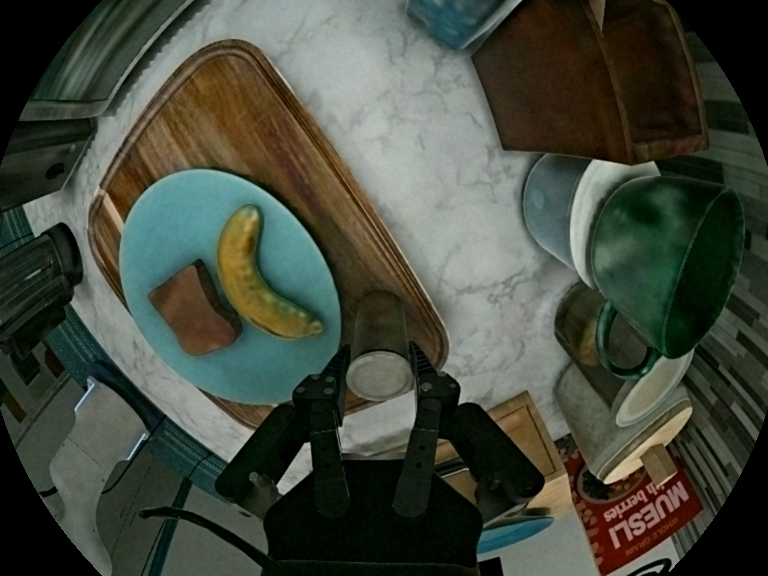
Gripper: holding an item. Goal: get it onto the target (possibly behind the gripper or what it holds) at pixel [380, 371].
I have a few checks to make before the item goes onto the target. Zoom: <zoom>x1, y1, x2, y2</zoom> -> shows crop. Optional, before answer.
<zoom>320, 310, 430, 420</zoom>
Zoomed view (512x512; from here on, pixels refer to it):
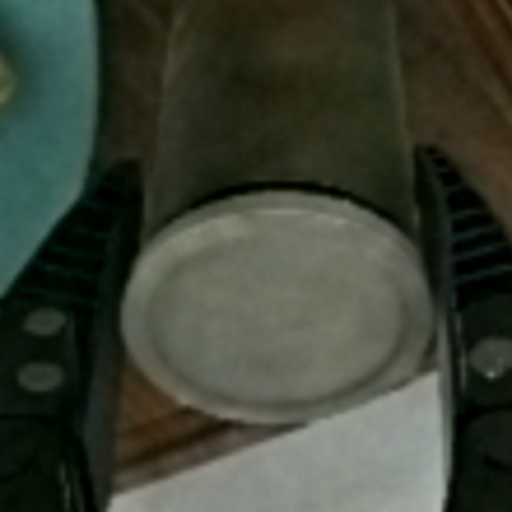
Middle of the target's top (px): (281, 286)
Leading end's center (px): (278, 302)
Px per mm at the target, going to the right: 7.2
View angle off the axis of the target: 44 degrees
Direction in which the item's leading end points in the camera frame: [-0.01, -0.47, 0.88]
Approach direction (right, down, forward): [-0.01, -0.44, 0.90]
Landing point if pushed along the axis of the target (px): (278, 289)
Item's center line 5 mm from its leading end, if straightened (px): (278, 328)
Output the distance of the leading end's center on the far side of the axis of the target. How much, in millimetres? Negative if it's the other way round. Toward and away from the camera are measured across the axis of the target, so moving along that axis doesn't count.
0.5
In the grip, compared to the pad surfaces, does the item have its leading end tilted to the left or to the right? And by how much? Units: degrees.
Hard to tell from this view: somewhere between 5 degrees left and 25 degrees right. A closer look or another angle would help.
